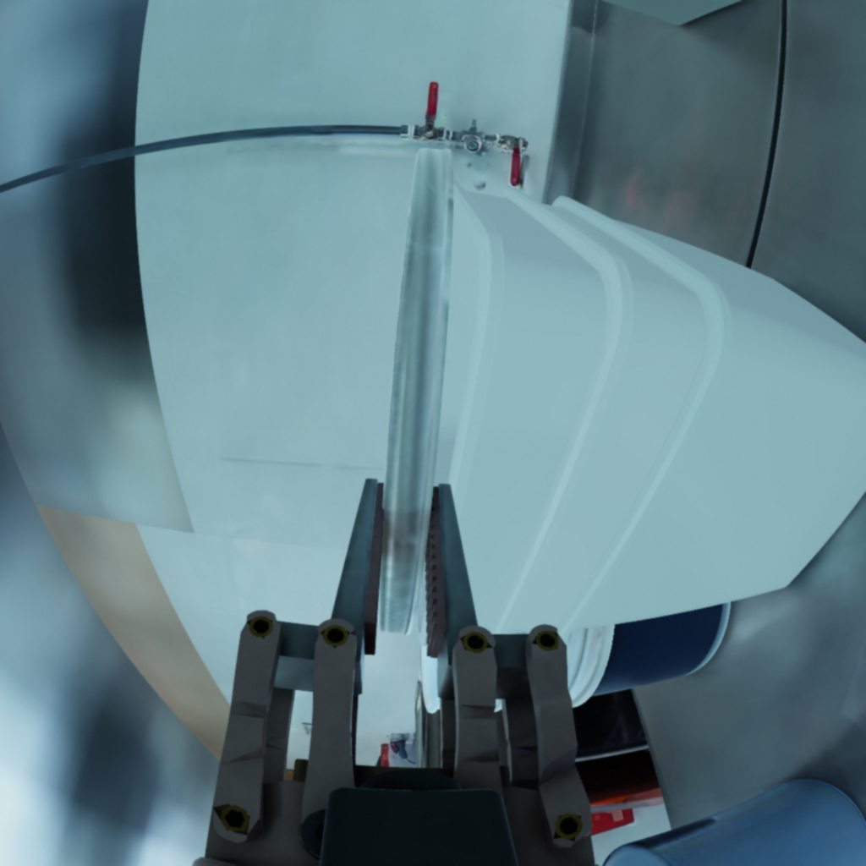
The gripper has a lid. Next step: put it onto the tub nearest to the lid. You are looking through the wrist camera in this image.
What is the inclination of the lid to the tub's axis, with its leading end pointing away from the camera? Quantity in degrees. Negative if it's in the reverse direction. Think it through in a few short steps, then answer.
If it were straight, the lid would be seen about 87° from end-on
It's seen about 88° from end-on
Its back end leans 88 - 87 = 1° further from the camera, so its leading end points nearer to the camera
Answer: -1
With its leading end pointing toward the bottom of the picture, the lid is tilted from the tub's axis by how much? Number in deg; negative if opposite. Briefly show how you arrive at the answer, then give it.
Leading end at (421, 391)
10 mm back along its center line: (405, 390)
If it were straight, that would be at (405, 390)
The difference has a component of 0.1 px toward the top of the picture
At about 1.62 px/mm, that's 0.1 / 1.62 = 0.1 mm
Its back end leans asin(0.1 / 10) = 1° that way, so its leading end points toward the bottom of the picture
Answer: 1
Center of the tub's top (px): (432, 389)
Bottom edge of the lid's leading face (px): (404, 604)
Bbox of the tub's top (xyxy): [417, 175, 491, 657]
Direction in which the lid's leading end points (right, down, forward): [0.99, 0.08, 0.08]
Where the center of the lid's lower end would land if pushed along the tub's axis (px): (432, 392)
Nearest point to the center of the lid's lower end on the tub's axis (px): (421, 389)
